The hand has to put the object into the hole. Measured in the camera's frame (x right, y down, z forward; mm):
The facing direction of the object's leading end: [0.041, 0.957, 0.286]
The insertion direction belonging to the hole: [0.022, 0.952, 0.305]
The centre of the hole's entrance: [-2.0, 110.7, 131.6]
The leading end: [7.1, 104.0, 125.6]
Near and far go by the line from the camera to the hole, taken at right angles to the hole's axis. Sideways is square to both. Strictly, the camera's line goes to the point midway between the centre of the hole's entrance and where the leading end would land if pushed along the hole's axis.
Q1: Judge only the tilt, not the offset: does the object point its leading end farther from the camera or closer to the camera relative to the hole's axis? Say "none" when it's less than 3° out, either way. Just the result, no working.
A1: none
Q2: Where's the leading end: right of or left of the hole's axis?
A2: Right
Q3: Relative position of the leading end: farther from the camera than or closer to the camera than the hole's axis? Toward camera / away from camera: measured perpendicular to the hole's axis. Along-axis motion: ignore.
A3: Closer
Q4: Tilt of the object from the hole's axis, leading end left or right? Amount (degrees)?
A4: Right, 1°
